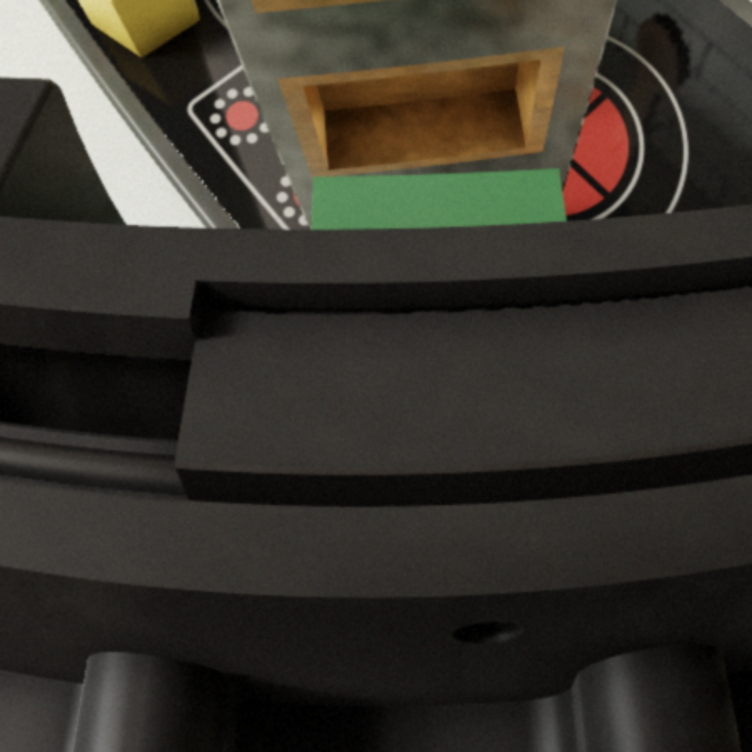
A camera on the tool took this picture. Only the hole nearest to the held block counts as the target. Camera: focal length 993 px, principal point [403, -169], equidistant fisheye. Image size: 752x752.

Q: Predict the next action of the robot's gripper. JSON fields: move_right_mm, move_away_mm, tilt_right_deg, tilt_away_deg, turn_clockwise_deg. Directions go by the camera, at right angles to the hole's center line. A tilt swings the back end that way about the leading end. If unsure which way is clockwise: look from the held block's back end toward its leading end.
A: {"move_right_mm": 0.5, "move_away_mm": 3.4, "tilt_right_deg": 4, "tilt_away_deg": 14, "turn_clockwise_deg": -2}
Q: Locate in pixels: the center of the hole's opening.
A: [425, 121]
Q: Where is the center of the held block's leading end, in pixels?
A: [436, 234]
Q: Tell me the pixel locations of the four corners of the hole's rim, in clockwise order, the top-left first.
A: [302, 86], [541, 59], [526, 147], [328, 169]
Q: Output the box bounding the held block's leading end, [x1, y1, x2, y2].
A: [313, 167, 559, 287]
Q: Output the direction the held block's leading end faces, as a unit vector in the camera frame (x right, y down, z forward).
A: [-0.02, -0.59, 0.81]
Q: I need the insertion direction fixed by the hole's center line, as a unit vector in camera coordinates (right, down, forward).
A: [-0.10, -0.75, 0.65]
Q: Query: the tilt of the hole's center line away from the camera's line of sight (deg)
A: 66
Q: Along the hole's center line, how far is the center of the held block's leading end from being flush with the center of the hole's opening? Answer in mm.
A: 22.9 mm
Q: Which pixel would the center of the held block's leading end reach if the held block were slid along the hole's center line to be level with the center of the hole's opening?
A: [421, 113]
